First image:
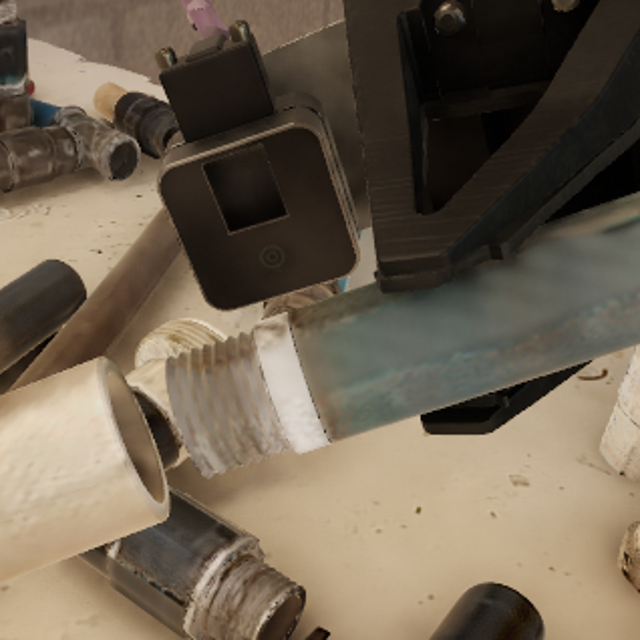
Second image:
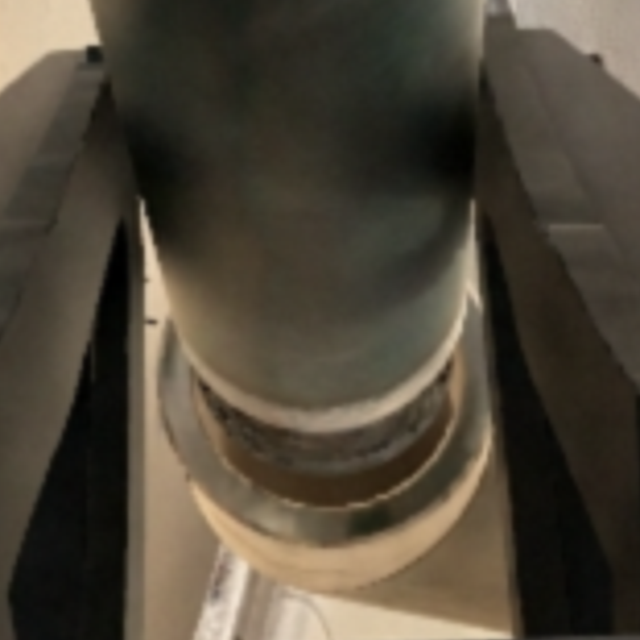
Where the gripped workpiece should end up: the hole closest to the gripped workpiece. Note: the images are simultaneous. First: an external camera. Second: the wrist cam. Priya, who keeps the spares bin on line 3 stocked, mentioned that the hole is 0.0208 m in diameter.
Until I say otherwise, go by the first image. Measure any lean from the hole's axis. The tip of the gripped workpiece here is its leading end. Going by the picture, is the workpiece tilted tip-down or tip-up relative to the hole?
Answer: tip-up
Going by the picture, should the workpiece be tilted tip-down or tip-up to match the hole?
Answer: tip-down
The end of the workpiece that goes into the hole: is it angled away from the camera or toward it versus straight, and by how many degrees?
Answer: Away from the camera, 5°
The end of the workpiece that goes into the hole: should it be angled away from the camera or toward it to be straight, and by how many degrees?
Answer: Toward the camera, 5°
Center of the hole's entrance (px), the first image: [136, 437]
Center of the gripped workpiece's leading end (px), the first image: [188, 417]
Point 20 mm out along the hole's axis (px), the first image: [256, 391]
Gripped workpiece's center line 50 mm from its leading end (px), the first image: [502, 313]
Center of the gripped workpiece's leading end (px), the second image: [323, 347]
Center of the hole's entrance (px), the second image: [326, 371]
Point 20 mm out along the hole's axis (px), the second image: [319, 316]
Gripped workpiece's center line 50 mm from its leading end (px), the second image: [298, 92]
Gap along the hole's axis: 9 mm
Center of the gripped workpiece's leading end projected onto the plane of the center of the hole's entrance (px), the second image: [326, 370]
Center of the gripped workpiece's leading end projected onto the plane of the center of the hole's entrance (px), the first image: [136, 437]
